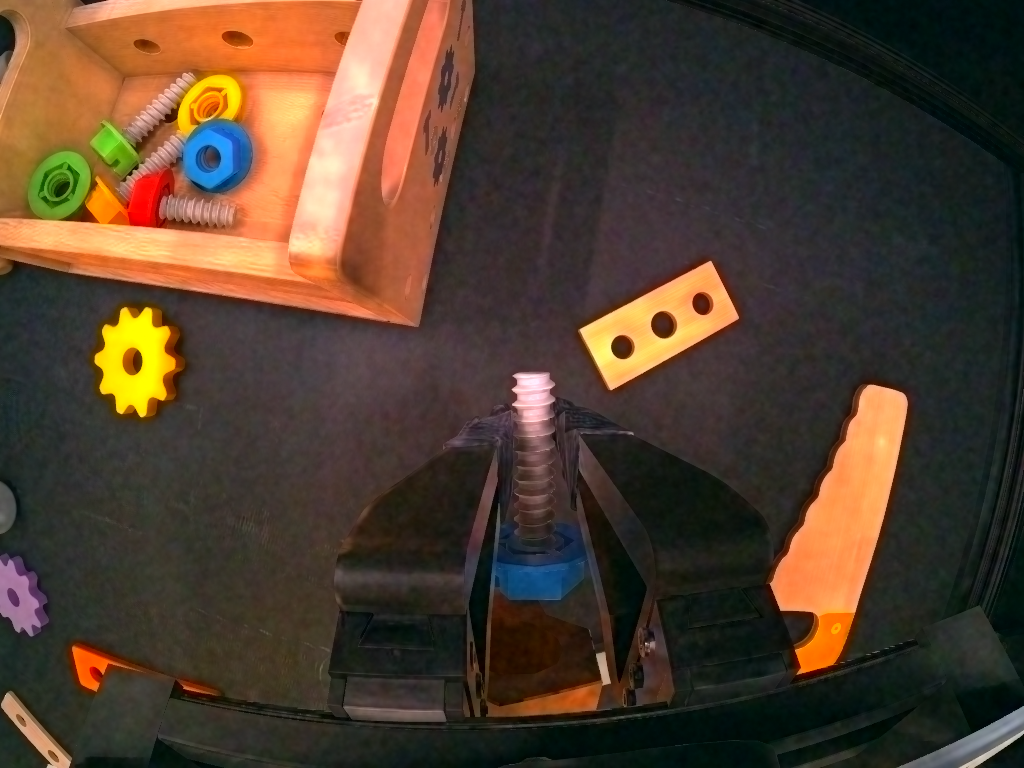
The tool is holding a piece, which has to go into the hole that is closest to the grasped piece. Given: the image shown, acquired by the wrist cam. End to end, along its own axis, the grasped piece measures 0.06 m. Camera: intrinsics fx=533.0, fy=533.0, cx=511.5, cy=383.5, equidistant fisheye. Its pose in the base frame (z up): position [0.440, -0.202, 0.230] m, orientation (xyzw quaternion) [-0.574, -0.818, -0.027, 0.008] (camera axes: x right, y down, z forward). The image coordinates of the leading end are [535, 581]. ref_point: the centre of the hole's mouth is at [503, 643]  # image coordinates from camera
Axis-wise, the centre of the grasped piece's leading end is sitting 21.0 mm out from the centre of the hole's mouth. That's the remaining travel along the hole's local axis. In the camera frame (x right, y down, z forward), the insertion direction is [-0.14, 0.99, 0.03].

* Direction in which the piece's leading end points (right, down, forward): [0.02, 1.00, 0.09]
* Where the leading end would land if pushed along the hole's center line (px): [524, 643]
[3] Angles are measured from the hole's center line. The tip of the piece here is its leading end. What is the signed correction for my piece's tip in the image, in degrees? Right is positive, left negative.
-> -8.5°
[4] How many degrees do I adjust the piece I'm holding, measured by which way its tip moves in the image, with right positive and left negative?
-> -8.5°
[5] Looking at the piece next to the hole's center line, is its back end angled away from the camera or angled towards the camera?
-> Towards
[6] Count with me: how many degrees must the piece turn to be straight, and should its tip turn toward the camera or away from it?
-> 4.1 degrees, toward the camera.
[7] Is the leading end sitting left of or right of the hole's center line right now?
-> Right
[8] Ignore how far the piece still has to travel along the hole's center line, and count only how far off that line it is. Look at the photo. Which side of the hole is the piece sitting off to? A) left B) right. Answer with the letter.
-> B
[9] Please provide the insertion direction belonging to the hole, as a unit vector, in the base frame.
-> [0.98, 0.21, 0.00]
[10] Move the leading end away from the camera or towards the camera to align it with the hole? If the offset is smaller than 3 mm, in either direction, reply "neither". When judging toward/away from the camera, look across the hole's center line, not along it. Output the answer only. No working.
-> neither
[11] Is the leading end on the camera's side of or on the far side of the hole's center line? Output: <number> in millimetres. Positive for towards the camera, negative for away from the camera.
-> -2
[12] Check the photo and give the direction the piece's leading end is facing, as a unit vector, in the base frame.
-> [0.93, 0.36, -0.05]
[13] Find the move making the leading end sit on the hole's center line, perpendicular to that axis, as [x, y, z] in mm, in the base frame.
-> [1.3, -6.2, 1.1]
